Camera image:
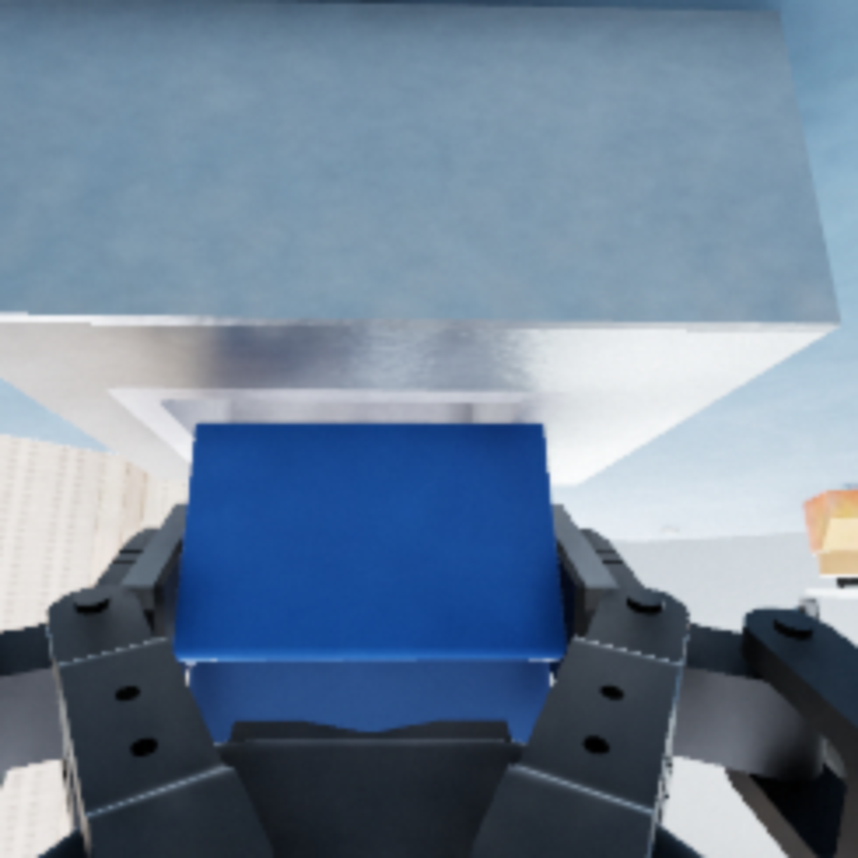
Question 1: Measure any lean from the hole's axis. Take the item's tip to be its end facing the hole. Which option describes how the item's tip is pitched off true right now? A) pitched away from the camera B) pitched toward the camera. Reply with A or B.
A
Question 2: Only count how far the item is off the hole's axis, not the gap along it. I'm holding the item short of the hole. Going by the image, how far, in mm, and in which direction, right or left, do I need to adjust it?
5.1 mm, left
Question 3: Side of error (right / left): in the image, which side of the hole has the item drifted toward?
Right
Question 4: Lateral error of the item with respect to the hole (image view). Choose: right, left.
Right
